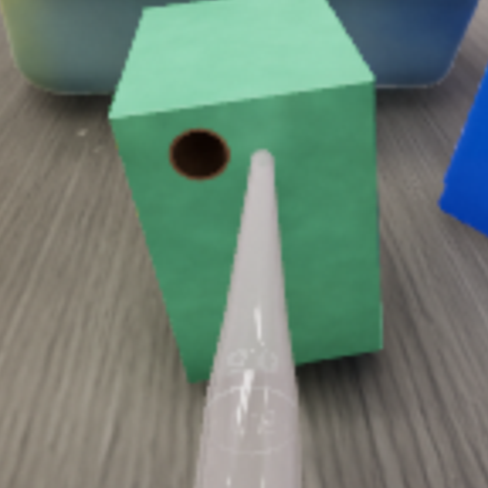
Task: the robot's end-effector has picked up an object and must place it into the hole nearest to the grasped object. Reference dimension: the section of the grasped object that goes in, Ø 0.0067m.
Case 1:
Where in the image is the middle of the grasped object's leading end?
(262, 159)
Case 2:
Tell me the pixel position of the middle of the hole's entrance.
(199, 155)
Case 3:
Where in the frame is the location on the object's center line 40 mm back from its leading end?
(252, 380)
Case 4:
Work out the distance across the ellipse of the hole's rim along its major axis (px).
54 px
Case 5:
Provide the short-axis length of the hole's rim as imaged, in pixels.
46 px
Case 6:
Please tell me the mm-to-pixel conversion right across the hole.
7.2
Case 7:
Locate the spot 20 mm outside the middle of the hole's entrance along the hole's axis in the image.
(196, 243)
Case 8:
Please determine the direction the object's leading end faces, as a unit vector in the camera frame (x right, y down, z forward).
[-0.04, -0.46, 0.89]
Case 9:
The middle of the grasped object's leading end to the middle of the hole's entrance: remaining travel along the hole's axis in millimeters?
0.9 mm
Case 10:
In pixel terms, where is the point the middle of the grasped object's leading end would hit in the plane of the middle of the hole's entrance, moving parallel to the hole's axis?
(261, 156)
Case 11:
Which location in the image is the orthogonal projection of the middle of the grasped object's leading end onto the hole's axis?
(199, 158)
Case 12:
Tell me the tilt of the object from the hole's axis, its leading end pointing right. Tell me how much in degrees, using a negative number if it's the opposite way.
5
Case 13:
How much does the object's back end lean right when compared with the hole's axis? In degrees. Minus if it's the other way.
-5
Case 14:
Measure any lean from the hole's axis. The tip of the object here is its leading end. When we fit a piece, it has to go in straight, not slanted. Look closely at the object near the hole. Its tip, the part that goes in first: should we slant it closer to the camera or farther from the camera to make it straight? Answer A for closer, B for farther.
A
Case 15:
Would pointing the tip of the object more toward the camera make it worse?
No
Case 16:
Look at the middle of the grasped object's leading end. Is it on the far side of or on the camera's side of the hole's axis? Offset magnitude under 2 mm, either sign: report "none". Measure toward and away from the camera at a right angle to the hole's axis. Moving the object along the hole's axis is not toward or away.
none
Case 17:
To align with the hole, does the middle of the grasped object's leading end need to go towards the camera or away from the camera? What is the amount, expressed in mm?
towards, 0.8 mm
